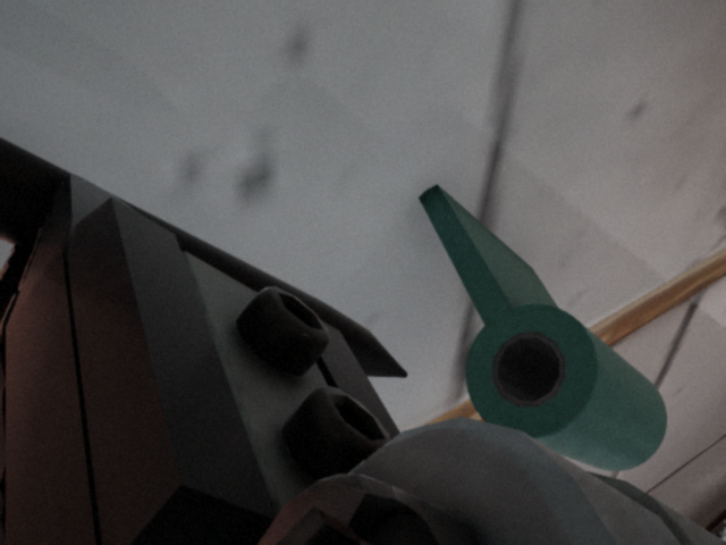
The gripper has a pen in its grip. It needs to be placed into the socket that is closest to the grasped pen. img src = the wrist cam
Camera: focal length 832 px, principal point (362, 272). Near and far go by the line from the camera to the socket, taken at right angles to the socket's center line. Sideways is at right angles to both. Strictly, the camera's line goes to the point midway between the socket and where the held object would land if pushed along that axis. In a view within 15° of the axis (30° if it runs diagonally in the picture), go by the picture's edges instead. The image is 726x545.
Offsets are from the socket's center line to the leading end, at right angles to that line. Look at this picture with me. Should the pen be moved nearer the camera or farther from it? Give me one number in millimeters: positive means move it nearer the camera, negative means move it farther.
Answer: +6.2 mm
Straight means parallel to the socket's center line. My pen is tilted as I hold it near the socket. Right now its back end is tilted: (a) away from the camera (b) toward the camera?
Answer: a
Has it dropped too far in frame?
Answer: Yes
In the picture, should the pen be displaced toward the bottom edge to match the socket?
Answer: No
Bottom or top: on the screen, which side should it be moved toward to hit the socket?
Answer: top
